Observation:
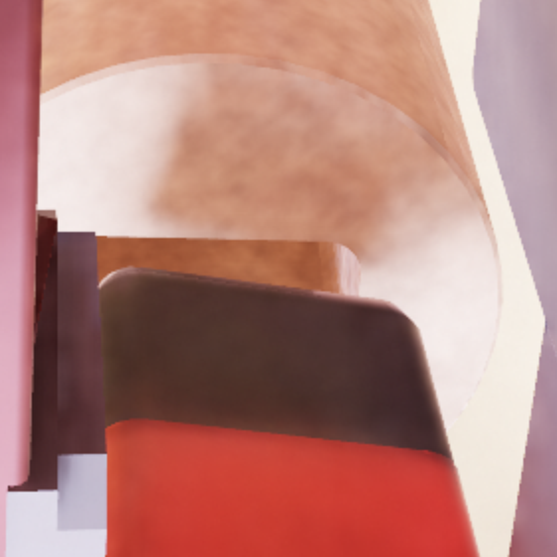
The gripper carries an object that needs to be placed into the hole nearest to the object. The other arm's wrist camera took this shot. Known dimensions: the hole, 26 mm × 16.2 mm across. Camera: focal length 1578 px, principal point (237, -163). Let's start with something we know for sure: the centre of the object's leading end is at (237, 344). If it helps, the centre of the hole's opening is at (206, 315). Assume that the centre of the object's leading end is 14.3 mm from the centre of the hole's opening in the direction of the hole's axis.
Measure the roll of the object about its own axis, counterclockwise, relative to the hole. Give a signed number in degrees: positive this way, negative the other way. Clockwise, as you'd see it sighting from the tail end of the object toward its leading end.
-12
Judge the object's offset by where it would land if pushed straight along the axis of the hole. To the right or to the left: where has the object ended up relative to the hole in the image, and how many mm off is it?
To the right, 2 mm
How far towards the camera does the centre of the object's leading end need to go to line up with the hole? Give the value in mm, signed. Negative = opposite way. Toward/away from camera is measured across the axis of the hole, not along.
-9
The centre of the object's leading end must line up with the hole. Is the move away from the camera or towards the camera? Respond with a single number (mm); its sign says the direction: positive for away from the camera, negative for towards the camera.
9
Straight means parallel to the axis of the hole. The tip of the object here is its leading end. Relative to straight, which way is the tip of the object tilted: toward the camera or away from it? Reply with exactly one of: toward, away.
toward
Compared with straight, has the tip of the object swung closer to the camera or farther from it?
closer
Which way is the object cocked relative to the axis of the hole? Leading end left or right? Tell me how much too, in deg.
4° left
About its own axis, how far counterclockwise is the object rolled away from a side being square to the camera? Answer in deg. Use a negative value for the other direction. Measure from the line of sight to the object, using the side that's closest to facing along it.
-20
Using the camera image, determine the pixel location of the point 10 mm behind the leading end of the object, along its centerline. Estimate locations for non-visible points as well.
(251, 450)
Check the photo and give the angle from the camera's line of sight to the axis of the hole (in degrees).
40
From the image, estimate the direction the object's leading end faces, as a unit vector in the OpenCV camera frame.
[-0.10, -0.46, 0.88]
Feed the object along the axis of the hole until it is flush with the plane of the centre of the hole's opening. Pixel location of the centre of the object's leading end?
(232, 227)
